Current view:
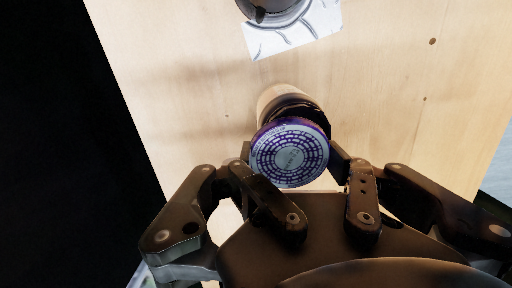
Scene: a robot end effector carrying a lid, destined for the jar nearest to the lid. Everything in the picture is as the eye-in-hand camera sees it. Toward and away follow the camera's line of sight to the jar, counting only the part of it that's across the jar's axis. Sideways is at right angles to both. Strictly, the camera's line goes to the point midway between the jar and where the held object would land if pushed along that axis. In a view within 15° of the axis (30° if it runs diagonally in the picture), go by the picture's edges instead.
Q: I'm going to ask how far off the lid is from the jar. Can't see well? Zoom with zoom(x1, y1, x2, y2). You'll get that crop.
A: zoom(210, 80, 370, 240)
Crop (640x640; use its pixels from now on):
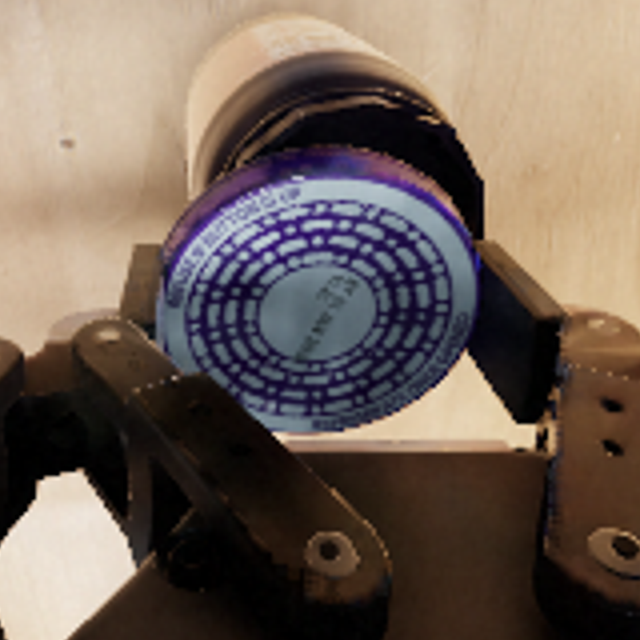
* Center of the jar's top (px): (352, 236)
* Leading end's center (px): (311, 292)
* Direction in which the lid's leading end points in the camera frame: [0.00, -0.52, 0.85]
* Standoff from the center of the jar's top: 12 mm
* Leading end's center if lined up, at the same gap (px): (364, 258)
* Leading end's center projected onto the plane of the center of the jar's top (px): (302, 268)
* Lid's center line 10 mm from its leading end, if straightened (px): (319, 314)
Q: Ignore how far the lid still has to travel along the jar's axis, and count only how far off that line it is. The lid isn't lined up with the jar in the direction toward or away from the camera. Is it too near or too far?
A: Too far
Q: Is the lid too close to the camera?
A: No.
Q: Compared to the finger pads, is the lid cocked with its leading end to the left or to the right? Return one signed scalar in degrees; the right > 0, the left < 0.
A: 0.5
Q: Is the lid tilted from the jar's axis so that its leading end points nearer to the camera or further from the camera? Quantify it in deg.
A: Nearer, 6.6 deg
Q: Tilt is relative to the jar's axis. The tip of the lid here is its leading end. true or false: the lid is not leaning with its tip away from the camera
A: true
